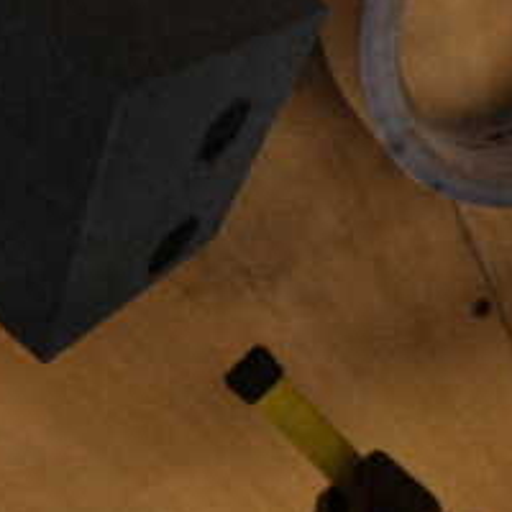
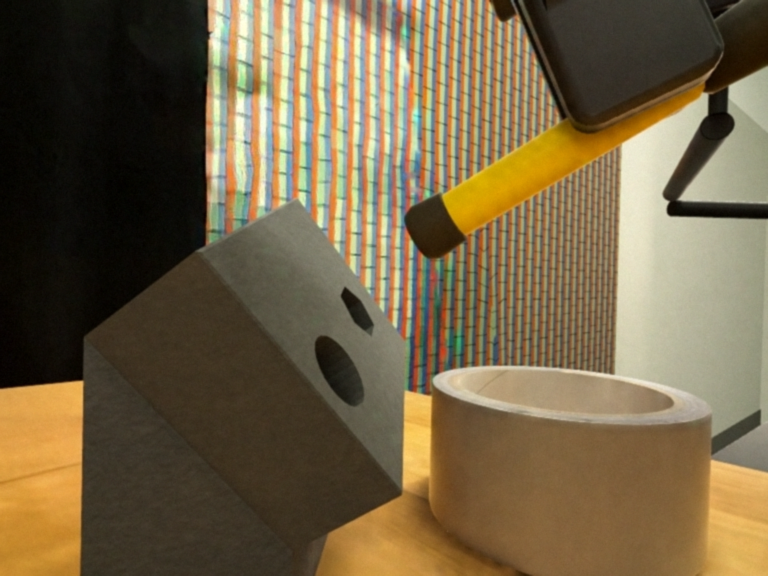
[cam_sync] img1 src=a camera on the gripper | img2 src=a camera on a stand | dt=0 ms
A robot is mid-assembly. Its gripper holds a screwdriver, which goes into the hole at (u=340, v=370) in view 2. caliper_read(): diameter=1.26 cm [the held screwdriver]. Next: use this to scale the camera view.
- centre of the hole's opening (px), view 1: [174, 245]
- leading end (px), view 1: [240, 360]
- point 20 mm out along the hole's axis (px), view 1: [234, 296]
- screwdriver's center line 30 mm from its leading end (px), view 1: [332, 454]
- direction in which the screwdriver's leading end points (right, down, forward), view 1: [-0.70, -0.72, -0.04]
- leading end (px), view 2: [418, 237]
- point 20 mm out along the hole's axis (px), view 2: [411, 326]
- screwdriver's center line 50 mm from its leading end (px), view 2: [663, 88]
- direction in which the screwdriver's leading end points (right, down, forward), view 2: [-0.80, 0.46, 0.38]
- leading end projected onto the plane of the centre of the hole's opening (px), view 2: [300, 316]
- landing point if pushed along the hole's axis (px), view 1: [134, 270]
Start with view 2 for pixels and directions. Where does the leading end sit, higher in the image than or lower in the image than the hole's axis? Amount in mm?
higher, 15.5 mm
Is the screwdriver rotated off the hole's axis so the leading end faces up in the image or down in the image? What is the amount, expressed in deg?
up, 3°
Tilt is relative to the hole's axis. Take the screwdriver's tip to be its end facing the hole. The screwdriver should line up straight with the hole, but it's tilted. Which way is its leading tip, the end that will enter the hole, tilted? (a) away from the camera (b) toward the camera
a
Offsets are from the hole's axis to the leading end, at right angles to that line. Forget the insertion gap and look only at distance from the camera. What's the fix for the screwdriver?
Move it away from the camera.
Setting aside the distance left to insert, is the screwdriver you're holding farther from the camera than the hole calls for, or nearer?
Nearer
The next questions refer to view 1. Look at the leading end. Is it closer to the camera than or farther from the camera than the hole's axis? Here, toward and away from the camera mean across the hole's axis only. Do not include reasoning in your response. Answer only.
closer
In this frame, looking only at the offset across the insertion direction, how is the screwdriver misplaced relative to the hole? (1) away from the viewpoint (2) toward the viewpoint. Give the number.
2
